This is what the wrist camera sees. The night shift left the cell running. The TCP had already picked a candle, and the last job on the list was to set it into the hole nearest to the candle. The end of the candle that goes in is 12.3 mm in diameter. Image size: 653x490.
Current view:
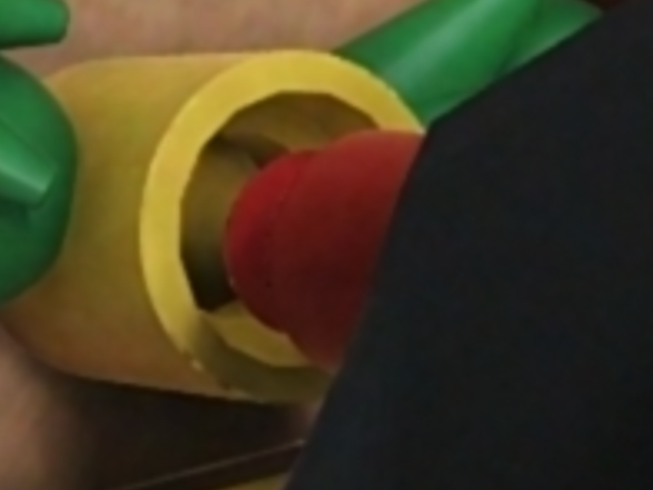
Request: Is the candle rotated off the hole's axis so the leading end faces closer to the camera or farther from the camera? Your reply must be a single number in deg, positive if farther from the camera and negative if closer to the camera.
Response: 0

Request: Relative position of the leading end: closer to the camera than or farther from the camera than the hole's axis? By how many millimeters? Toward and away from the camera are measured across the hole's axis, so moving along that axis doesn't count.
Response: closer, 2.8 mm

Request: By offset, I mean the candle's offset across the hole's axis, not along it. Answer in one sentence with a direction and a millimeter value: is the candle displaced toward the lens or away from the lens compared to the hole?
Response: It is displaced 2.8 mm toward the lens.

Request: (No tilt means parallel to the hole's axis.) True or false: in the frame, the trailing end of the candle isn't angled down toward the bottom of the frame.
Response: False

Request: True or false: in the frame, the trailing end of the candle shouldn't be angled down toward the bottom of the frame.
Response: True

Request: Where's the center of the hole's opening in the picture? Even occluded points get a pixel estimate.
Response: [300, 228]

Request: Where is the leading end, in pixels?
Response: [296, 241]

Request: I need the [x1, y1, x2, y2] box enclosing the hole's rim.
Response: [180, 92, 416, 365]

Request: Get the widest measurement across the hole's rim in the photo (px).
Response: 276 px

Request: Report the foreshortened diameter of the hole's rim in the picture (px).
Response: 236 px

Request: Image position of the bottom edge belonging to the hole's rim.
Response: [292, 366]

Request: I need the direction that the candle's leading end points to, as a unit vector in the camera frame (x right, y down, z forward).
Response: [-0.57, -0.03, 0.82]

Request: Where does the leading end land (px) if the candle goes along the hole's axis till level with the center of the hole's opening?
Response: [264, 239]

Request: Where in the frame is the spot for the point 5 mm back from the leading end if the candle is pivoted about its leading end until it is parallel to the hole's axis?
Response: [336, 243]
